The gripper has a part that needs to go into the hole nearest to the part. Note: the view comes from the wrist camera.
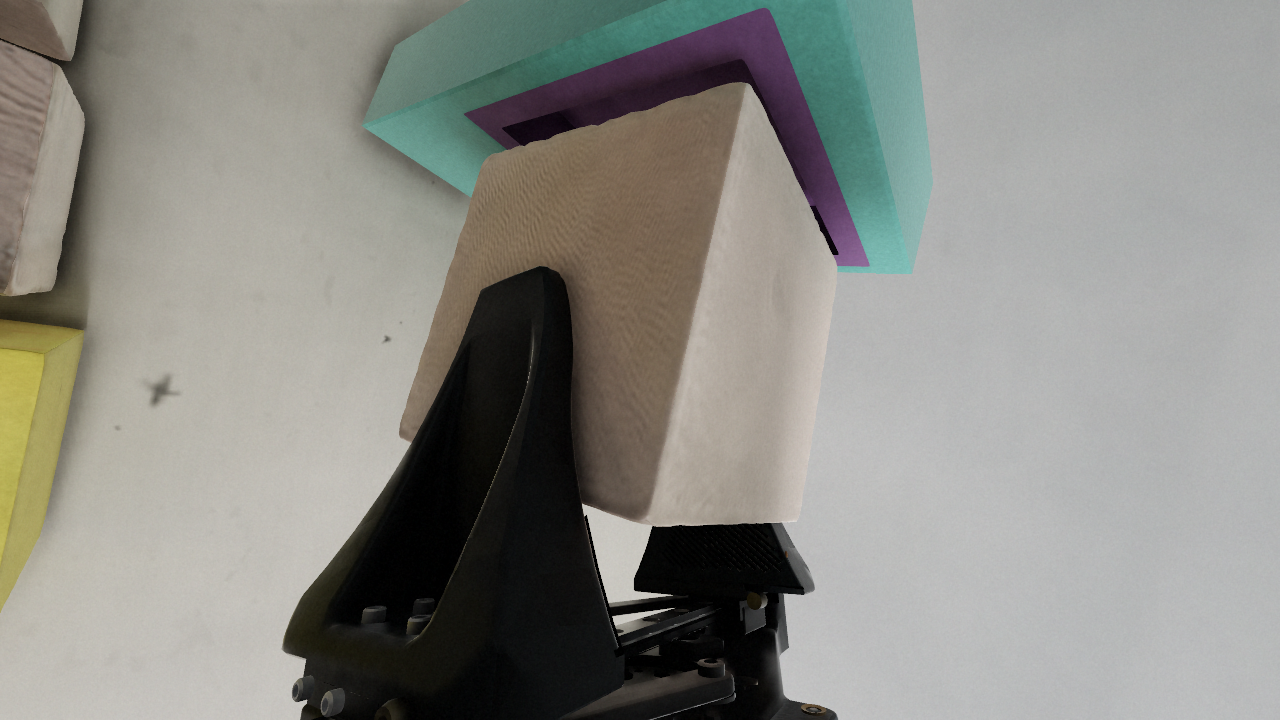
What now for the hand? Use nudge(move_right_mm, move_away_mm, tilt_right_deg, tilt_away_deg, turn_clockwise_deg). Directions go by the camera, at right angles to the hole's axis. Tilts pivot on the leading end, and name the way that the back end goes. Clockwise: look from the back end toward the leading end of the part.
nudge(-0.4, 5.9, -4, 3, -1)
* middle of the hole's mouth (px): [677, 193]
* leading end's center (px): [673, 213]
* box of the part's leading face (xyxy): [482, 71, 840, 273]
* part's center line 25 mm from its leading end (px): [655, 291]
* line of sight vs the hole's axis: 62.0°
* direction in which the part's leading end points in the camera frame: [0.22, -0.96, 0.18]
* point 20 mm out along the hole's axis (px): [659, 252]
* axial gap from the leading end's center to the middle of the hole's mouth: 9.4 mm
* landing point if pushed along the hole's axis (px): [681, 184]
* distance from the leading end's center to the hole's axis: 6.0 mm
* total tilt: 5.0°
